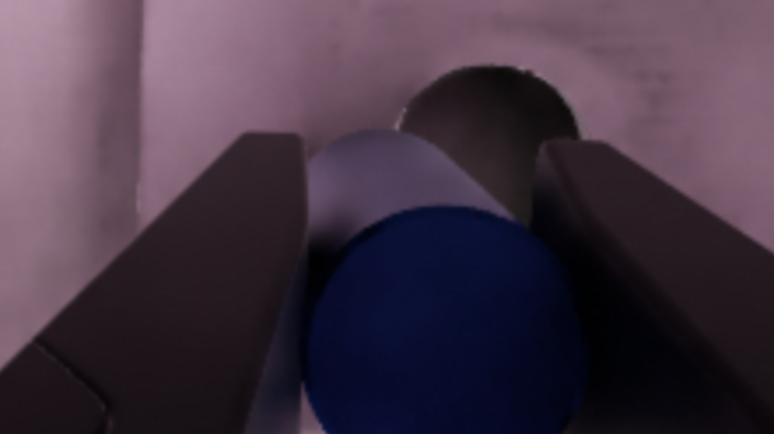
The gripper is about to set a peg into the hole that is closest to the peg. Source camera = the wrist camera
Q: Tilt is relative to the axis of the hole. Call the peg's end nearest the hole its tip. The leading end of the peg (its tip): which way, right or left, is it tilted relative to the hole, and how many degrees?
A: Left, 7°
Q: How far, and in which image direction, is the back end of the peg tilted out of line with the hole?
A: 7° to the right
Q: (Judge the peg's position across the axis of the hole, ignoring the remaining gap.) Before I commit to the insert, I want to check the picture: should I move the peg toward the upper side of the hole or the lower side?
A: Move it toward the upper side in the picture.
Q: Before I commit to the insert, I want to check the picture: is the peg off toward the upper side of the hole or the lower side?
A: It's off toward the lower side in the picture.
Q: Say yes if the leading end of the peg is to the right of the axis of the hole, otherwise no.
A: no
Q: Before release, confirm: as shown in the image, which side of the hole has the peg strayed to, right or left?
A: Left
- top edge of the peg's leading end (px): (379, 128)
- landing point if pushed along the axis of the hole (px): (381, 218)
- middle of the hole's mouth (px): (490, 165)
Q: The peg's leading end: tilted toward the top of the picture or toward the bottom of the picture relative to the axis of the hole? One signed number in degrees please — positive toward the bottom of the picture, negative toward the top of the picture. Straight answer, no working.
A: -1
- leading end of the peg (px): (379, 222)
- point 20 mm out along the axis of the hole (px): (495, 188)
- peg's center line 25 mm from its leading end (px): (405, 273)
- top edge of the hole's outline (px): (490, 63)
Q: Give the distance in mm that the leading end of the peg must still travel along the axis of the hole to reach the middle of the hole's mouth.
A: Hard to tell from nearly end-on: probably 0 to 10 mm. A side view would settle it.
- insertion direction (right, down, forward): [0.12, 0.00, 0.99]
